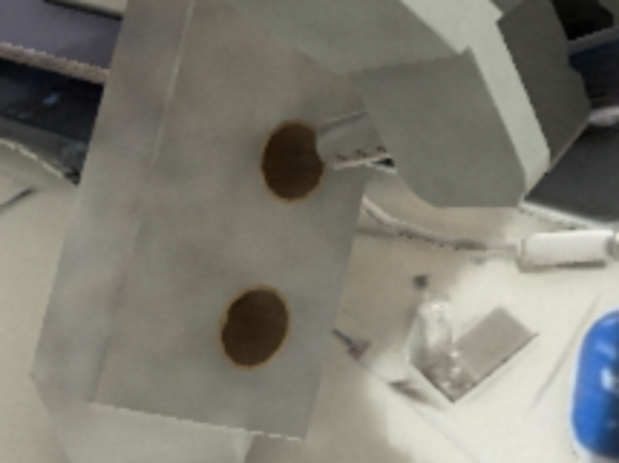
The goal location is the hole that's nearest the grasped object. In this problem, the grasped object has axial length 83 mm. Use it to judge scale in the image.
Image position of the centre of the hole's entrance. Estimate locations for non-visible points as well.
[294, 161]

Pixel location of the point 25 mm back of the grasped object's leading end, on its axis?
[441, 116]

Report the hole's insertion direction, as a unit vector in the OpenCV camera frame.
[-0.43, 0.05, 0.90]

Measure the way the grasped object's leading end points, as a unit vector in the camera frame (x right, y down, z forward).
[-0.36, 0.16, 0.92]

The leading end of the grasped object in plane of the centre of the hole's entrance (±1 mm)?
no

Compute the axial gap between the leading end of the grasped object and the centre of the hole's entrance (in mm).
9.3

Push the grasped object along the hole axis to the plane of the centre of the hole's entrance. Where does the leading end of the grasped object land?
[295, 147]

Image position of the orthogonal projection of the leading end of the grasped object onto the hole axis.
[331, 160]

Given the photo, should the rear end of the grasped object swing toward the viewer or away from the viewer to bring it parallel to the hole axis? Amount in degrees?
4° away

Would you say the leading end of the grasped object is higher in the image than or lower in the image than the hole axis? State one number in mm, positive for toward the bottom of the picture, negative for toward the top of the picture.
-2.3

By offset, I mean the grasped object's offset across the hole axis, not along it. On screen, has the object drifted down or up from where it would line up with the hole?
Up

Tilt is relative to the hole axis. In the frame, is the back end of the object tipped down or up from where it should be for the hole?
up

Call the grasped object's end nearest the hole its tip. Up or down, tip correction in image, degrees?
Up 7°
